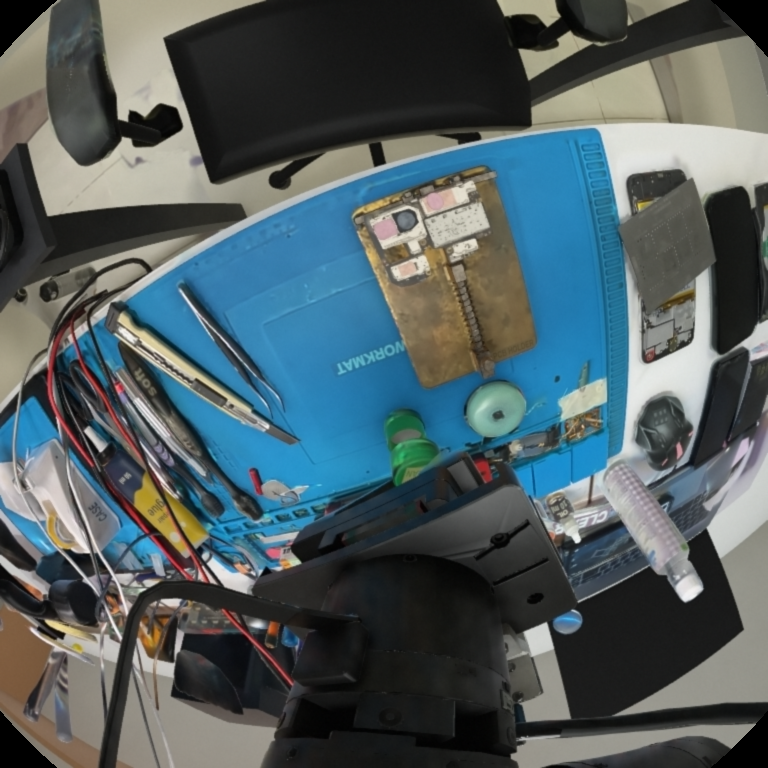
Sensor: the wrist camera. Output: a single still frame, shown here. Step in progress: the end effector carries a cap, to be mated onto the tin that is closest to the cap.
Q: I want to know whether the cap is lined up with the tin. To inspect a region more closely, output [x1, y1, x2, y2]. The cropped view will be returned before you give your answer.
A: [360, 380, 480, 500]
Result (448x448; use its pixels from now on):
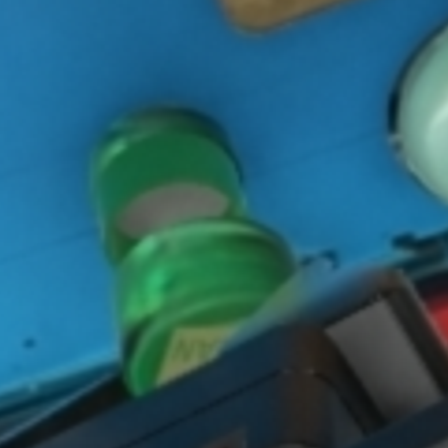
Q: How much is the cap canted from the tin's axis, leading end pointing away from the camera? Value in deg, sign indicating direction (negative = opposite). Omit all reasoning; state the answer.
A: -4
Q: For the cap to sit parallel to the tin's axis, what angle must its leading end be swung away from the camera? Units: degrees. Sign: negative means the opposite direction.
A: 4
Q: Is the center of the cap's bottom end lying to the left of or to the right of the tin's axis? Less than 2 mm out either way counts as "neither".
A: Right
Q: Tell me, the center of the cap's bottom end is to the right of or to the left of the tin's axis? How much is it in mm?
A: 2.8 mm right
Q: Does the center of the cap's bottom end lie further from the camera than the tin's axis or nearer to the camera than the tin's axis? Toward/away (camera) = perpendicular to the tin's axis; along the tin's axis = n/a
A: Nearer
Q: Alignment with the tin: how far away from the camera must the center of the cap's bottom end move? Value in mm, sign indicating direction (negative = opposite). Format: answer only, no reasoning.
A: 8.5
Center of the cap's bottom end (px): x=205, y=287
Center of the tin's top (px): x=177, y=237
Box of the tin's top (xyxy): [103, 176, 251, 294]
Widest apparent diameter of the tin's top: 151 px
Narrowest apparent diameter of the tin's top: 116 px
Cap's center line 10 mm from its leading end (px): x=216, y=333
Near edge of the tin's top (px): x=164, y=178
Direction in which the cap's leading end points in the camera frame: [-0.09, -0.53, 0.84]
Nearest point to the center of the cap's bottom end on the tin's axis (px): x=196, y=330
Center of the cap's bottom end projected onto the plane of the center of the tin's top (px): x=185, y=196
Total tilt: 4°
